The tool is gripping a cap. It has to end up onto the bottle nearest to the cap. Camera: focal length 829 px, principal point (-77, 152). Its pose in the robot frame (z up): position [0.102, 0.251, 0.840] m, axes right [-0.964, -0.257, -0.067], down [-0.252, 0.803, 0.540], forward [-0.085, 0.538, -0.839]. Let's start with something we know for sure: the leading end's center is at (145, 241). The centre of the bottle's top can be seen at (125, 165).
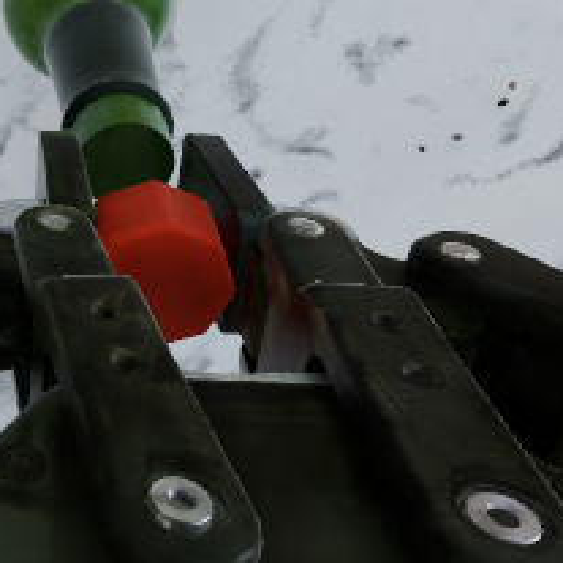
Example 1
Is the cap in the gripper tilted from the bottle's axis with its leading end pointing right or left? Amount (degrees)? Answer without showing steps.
left, 2°

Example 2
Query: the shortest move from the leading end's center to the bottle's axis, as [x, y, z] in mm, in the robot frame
[-0.9, 1.9, 0.0]

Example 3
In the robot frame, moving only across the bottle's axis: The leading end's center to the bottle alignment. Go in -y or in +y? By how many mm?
+y, 1.9 mm

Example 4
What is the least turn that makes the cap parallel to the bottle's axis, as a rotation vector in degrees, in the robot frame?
[-6, -1, 0]

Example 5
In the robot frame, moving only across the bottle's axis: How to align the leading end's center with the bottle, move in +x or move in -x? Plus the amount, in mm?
-x, 0.9 mm

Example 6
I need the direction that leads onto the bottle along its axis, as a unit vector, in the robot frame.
[0.00, 0.00, -1.00]

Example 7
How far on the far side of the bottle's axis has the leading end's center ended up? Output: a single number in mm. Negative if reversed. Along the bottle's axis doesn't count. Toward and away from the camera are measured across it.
-2.1

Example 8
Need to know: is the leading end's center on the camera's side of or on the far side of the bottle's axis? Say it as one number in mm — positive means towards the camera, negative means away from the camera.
2.1

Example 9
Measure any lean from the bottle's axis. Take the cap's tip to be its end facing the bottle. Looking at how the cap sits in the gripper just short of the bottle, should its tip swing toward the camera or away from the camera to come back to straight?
Its tip should swing 5° toward the camera.

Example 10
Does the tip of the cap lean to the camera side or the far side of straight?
It leans to the far side, by 5°.

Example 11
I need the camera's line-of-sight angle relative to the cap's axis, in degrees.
34°

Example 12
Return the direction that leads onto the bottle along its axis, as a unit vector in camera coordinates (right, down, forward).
[0.07, -0.54, 0.84]

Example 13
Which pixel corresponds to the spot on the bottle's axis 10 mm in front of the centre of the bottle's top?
(132, 194)

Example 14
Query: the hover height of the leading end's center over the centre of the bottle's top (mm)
27.0 mm

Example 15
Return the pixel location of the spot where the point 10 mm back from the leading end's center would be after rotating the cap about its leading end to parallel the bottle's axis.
(155, 280)

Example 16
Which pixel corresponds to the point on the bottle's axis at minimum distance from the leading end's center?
(146, 251)

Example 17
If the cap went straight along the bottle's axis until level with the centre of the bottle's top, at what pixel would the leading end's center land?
(124, 157)

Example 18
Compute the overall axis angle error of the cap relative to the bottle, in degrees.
6°
